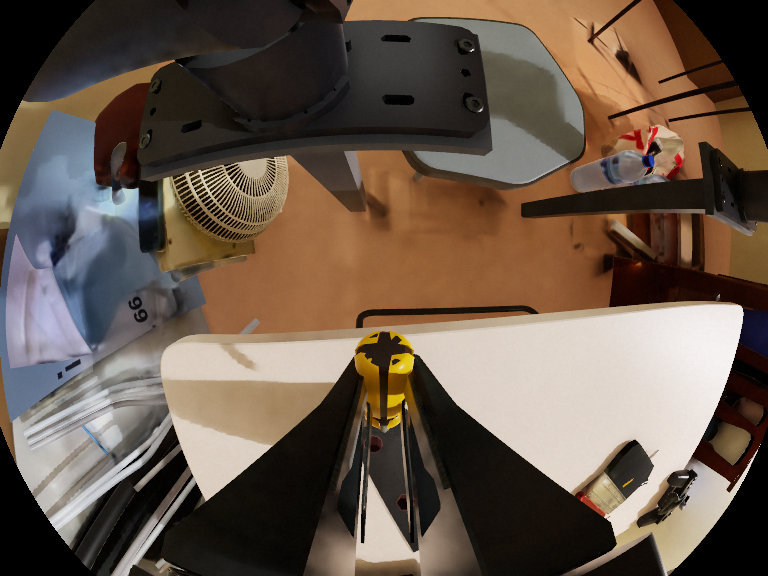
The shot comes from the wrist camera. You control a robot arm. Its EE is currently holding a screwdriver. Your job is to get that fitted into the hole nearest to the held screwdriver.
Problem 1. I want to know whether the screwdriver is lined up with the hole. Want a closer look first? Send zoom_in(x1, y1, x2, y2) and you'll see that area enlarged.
zoom_in(330, 360, 430, 460)
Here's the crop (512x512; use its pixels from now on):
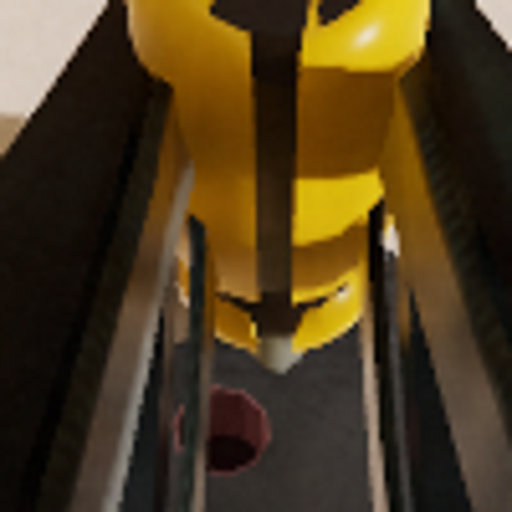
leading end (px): (277, 356)
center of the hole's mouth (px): (221, 430)
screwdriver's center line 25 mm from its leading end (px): (275, 262)
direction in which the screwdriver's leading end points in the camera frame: [0.00, 0.73, 0.68]
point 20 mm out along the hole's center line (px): (214, 365)
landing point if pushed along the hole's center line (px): (276, 381)

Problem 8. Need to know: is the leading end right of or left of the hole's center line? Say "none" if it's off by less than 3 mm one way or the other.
right

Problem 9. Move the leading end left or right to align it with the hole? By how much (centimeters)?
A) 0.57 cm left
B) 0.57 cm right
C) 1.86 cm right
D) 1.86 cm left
A

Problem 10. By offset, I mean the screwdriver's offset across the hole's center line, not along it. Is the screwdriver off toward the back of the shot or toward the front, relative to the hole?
Toward the back

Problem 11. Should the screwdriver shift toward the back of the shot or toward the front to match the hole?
Toward the front

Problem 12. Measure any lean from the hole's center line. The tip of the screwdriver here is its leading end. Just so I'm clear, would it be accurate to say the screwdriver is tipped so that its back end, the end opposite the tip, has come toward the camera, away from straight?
Yes

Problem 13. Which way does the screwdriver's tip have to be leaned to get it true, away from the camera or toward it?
Toward
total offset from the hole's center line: 0.78 cm
